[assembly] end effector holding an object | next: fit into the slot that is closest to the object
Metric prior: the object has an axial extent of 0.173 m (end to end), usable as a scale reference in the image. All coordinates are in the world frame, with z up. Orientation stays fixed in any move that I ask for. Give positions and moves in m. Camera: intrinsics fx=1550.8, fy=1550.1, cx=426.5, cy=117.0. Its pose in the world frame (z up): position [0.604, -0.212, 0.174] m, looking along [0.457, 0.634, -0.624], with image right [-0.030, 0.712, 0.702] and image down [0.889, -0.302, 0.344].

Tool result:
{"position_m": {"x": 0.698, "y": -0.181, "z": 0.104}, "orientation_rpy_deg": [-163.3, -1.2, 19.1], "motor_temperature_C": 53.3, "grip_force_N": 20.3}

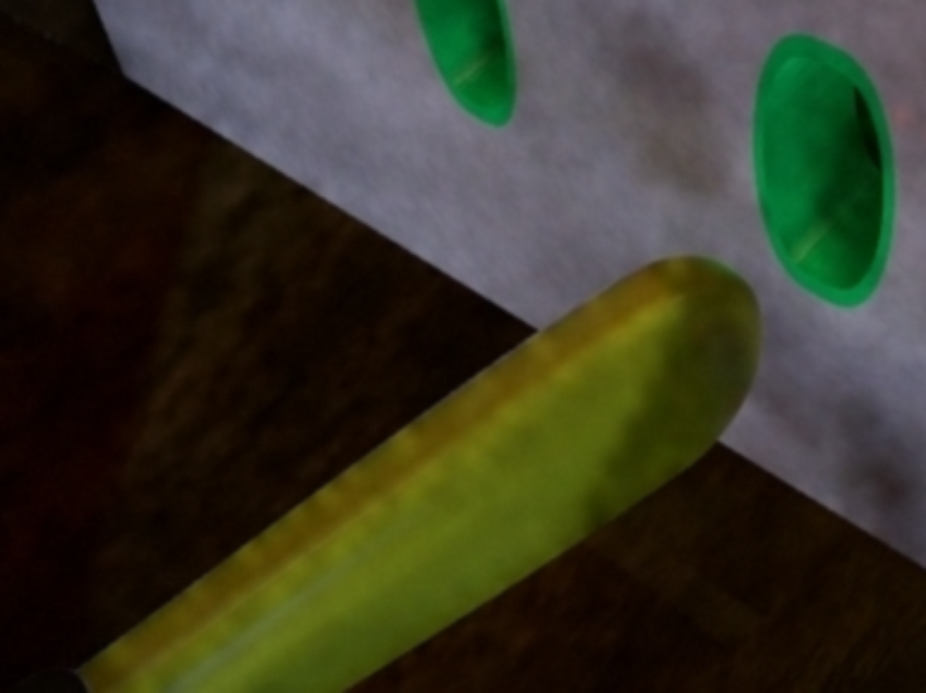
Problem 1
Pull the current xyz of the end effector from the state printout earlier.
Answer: {"x": 0.698, "y": -0.181, "z": 0.104}
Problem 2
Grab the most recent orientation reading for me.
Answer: [-163.3, -1.2, 19.1]
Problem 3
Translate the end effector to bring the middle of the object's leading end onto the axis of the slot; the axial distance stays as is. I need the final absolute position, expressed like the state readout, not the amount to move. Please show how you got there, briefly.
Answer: Now at {"x": 0.698, "y": -0.181, "z": 0.104}
Move by {"x": -0.007, "y": -0.002, "z": 0.001}
x: 0.698 - 0.007 = 0.691
y: -0.181 - 0.002 = -0.183
z: 0.104 + 0.001 = 0.105
Final answer: {"x": 0.691, "y": -0.183, "z": 0.105}
